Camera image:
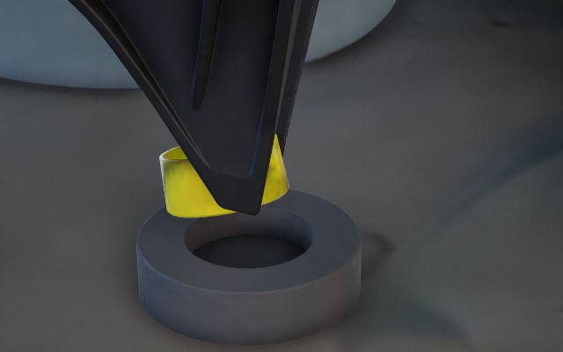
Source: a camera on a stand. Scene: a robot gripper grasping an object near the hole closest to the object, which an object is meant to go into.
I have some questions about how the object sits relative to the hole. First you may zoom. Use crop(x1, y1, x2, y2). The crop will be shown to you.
crop(60, 52, 360, 352)
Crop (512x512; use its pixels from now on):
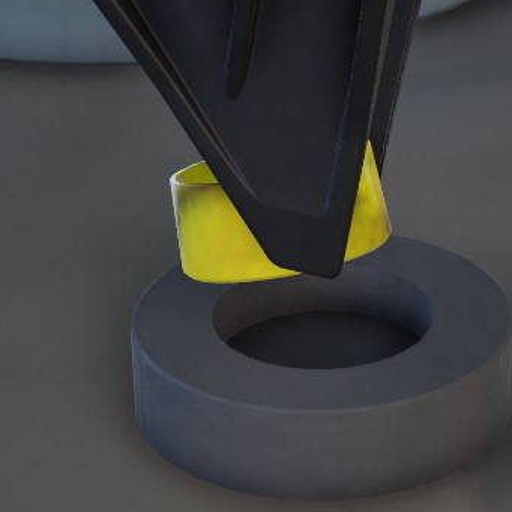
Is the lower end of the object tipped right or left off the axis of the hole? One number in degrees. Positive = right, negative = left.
9
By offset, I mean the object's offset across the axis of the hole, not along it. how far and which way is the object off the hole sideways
6.1 mm left
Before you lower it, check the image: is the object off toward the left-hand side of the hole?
Yes
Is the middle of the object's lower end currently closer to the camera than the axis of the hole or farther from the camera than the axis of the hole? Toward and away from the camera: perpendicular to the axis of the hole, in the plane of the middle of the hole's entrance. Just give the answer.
Closer
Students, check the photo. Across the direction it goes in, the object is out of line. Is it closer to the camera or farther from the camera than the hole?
Closer
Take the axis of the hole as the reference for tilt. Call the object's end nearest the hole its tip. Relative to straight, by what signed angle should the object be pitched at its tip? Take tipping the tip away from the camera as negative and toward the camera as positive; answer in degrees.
-15°
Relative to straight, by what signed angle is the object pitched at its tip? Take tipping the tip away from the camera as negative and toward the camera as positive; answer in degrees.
+15°
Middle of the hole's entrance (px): (322, 314)
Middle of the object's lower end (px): (288, 254)
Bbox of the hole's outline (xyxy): [211, 262, 433, 369]
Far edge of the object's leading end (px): (292, 232)
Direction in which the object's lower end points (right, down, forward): [0.18, 0.96, 0.19]
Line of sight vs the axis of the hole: 61°
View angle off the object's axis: 78°
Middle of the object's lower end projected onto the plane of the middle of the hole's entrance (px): (290, 339)
